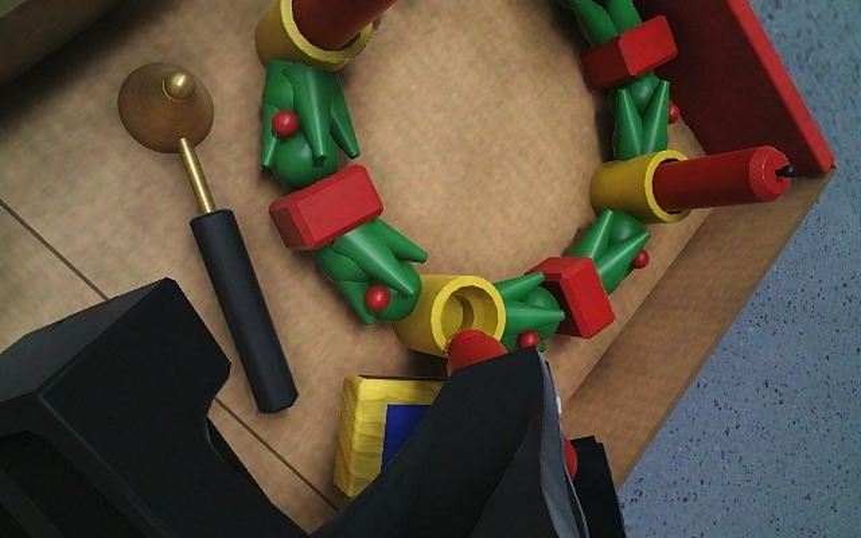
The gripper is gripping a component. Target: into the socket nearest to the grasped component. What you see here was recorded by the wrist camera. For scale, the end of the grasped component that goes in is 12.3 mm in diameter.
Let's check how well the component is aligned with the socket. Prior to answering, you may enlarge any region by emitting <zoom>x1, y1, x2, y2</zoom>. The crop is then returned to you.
<zoom>360, 240, 550, 430</zoom>
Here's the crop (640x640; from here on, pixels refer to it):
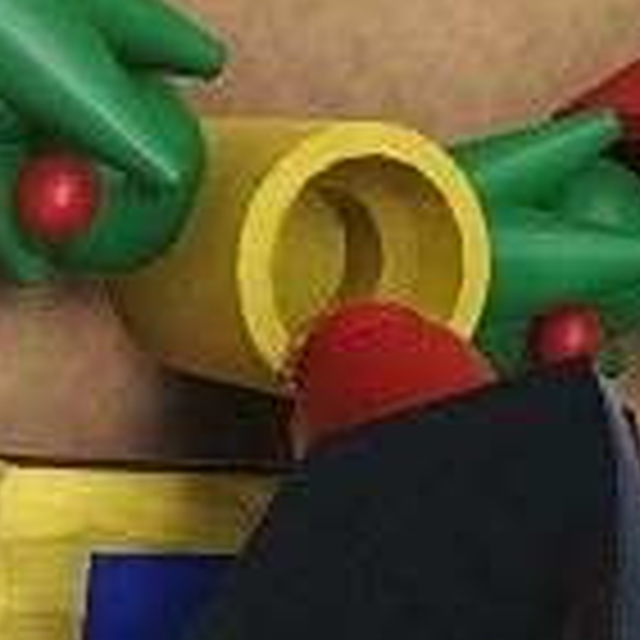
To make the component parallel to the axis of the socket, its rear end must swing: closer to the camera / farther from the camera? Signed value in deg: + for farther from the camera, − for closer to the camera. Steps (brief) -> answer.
Leading end at (365, 364)
10 mm back along its center line: (395, 416)
If it were straight, that would be at (433, 378)
The difference has a component of 25.4 px closer to the camera
At about 11.17 px/mm, that's 25.4 / 11.17 = 2.3 mm
Its rear end leans asin(2.3 / 10) = 13° that way, so its leading end points farther from the camera
Answer: +13
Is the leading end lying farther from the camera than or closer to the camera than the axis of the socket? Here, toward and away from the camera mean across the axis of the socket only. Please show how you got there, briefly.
Leading end at (365, 364), socket at (368, 266)
Gap along the axis ≈ 4.7 mm
Pushed straight in, it lands at (336, 358)
Its miss has a component of 17.4 px closer to the camera
Scale that way ≈ 10.52 px/mm
Offset = 17.4 / 10.52 = 1.7 mm
Answer: closer
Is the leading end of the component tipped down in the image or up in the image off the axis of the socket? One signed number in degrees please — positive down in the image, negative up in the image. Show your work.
Leading end at (365, 364)
10 mm back along its center line: (395, 416)
If it were straight, that would be at (433, 378)
The difference has a component of 43.7 px down in the image
At about 13.19 px/mm, that's 43.7 / 13.19 = 3.3 mm
Its rear end leans asin(3.3 / 10) = 19° that way, so its leading end points up in the image
Answer: -19
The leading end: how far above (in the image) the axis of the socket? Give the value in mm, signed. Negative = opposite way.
-7.9
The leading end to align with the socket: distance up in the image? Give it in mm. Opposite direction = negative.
+7.9
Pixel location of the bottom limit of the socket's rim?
(350, 378)
